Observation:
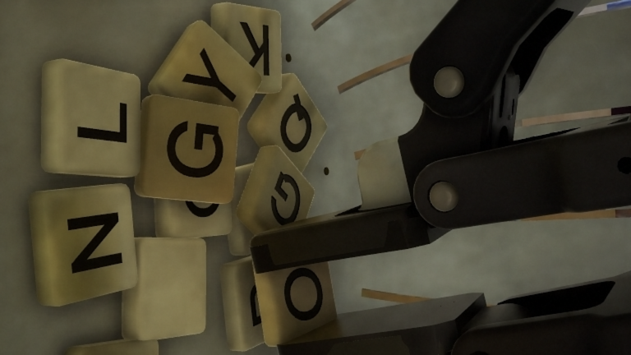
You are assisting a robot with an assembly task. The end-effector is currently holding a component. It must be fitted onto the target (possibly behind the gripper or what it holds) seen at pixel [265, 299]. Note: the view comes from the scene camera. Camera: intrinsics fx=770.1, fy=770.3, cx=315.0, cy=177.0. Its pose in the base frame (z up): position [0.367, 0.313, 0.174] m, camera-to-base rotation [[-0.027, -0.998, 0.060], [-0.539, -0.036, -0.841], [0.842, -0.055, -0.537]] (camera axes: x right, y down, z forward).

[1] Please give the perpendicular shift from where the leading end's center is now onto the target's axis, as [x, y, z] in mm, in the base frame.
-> [-1.4, -2.5, 0.0]
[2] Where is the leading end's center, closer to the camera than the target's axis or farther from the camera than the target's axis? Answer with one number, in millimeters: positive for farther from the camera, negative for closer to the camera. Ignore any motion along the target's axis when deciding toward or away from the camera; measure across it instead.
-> -3
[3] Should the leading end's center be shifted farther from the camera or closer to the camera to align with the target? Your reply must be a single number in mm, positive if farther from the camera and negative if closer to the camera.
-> 3
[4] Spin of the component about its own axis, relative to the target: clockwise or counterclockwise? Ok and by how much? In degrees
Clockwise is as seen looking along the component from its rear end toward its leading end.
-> clockwise, 4°
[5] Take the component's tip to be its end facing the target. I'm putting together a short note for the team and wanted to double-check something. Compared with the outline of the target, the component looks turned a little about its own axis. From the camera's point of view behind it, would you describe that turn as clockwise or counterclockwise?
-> Clockwise
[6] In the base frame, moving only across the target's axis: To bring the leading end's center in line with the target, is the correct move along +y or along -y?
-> -y
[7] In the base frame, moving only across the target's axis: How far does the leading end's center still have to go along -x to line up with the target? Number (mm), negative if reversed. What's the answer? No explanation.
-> 1
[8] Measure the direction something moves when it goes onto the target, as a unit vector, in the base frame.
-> [0.00, 0.00, -1.00]
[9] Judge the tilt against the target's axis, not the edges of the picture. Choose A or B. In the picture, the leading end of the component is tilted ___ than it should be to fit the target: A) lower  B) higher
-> A
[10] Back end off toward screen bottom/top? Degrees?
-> Toward screen top, 6°
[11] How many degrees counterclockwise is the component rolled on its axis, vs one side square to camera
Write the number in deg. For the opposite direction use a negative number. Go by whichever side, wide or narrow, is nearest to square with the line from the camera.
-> 4
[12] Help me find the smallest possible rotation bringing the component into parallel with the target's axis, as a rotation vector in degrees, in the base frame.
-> [10, -7, 0]
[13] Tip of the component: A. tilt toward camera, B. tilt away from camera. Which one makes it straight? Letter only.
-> A
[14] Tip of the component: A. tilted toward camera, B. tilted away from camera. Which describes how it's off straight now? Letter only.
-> B
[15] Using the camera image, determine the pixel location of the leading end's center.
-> [288, 294]
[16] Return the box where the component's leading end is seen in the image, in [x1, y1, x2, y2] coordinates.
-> [249, 246, 325, 348]
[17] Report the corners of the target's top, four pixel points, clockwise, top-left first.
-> [234, 264], [285, 249], [293, 330], [243, 354]
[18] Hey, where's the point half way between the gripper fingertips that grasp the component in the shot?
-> [289, 295]
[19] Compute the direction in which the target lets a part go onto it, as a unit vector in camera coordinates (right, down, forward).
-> [-0.84, 0.06, 0.54]
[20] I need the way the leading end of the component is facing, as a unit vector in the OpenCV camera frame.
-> [-0.73, 0.19, 0.66]
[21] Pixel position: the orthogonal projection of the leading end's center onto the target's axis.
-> [295, 300]
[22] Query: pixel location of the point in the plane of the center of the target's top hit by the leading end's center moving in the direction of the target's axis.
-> [258, 293]
